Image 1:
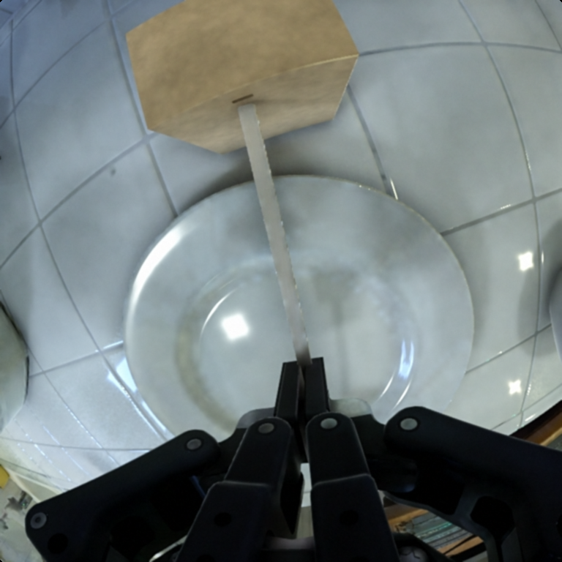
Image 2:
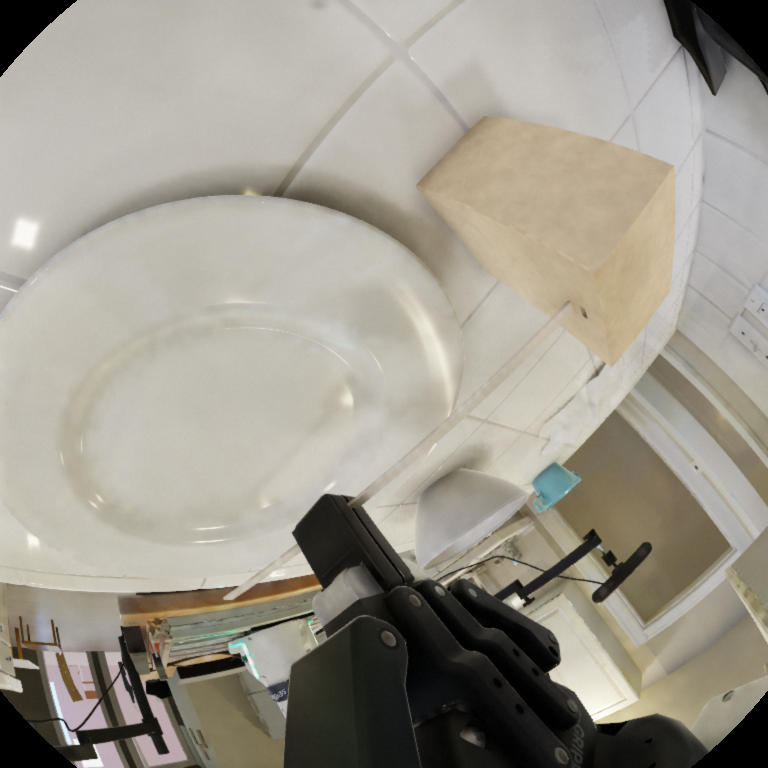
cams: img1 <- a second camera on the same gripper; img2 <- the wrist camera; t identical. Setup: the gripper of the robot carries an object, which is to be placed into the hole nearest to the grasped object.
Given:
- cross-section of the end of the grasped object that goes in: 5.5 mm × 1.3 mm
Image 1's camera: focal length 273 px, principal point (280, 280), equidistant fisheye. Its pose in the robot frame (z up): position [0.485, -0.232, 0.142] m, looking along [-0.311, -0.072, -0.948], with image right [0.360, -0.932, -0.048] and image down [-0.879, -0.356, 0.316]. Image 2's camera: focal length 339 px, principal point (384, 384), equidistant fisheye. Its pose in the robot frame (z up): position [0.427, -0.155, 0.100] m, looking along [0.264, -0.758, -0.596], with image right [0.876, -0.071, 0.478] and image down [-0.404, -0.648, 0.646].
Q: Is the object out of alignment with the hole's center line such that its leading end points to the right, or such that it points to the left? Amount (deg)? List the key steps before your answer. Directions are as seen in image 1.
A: Leading end at (245, 105)
50 mm back along its center line: (281, 261)
If it were straight, that would be at (296, 258)
The difference has a component of 15.4 px to the left
At about 3.22 px/mm, that's 15.4 / 3.22 = 4.8 mm
Its tail end leans asin(4.8 / 50) = 6° that way, so its leading end points to the right
Final answer: 6 degrees right
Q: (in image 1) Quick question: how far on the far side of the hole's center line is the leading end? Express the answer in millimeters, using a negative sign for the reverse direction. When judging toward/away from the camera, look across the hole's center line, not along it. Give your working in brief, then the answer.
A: Image 1: leading end at (245, 105), hole at (242, 98)
Image 2: leading end at (570, 305), hole at (583, 312)
Let g be the gap along the axis, d the offset away from image 1's camera, and s the offset to the right in image 1
s ≈ 0.3 mm
In image 1 it looks 2.4 mm out along the axis: 0.93 g + 0.38 d = 2.4
In image 2 it looks -4.1 mm across the axis (down is positive): -0.95 d + 0.3 s = -4.1
Solving: g = 0.8 mm, d = 4.4 mm
Final answer: 4.4
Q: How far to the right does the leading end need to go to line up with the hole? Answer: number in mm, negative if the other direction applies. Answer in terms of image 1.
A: -0.3
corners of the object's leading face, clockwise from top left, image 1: (237, 107), (253, 102), (254, 103), (238, 108)
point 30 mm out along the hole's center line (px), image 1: (274, 193)
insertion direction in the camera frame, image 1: [-0.30, -0.91, -0.29]
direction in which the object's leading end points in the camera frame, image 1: [-0.21, -0.92, -0.32]
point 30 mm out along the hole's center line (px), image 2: (515, 389)
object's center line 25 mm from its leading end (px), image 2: (511, 364)
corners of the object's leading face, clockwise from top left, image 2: (567, 299), (571, 301), (573, 311), (570, 309)
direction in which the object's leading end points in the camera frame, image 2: [0.70, -0.68, -0.21]
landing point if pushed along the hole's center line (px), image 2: (572, 303)
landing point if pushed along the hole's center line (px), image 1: (245, 103)
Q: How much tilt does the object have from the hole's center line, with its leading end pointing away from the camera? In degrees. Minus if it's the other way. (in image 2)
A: 5
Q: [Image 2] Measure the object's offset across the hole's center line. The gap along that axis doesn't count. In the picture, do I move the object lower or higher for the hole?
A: Move it lower in the picture.
